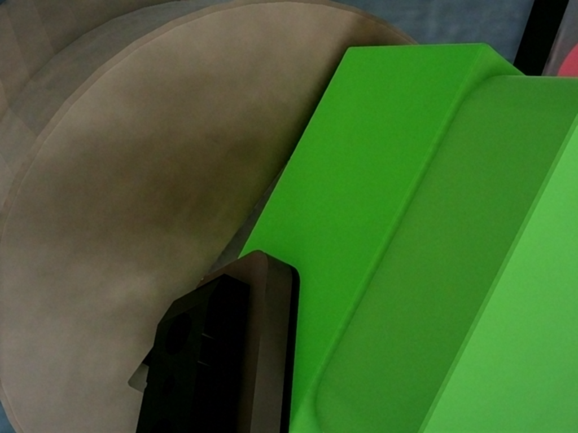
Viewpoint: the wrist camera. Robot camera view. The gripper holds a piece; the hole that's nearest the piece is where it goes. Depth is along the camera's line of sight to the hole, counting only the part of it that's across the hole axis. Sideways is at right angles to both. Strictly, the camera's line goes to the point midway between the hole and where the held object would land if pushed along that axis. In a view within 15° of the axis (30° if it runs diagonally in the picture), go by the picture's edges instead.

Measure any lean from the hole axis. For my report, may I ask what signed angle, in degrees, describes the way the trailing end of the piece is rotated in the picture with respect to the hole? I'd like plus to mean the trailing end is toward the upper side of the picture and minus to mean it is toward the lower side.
+3°
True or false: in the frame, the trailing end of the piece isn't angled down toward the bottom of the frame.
True
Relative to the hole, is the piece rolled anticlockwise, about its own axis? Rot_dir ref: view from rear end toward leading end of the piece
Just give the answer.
yes
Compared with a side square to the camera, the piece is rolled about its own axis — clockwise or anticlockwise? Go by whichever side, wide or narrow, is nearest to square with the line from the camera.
clockwise
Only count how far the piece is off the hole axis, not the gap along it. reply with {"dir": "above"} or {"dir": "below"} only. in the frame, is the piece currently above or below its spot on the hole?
{"dir": "above"}
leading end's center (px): (330, 225)
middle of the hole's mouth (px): (287, 287)
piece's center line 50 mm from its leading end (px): (530, 304)
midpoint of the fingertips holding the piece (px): (321, 343)
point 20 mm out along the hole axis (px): (337, 324)
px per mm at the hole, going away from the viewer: 3.9
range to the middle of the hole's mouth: 14.3 cm
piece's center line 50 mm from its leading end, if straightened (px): (523, 324)
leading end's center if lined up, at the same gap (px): (307, 301)
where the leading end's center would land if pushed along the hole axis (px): (309, 214)
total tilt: 3 deg
